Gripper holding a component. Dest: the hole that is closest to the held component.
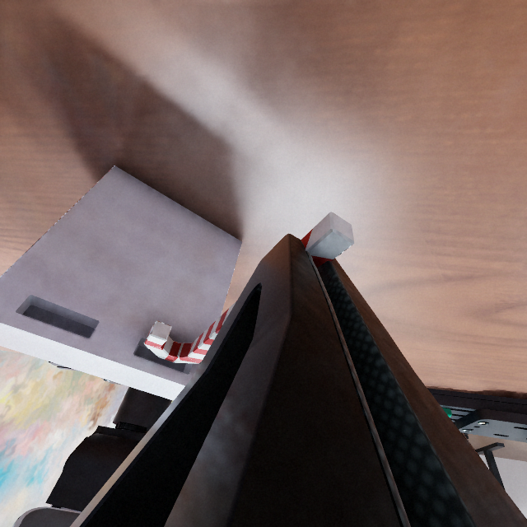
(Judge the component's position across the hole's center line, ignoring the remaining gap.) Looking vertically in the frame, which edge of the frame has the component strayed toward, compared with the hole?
The top edge

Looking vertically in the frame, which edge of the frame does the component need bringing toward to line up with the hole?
The bottom edge

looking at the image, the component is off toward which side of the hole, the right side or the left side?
the right side

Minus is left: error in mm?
1 mm

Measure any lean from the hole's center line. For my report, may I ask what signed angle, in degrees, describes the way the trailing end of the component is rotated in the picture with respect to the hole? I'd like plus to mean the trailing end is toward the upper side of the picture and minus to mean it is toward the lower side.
+2.9°

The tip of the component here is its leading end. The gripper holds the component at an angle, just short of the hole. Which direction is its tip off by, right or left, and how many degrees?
Right, 2.6 degrees
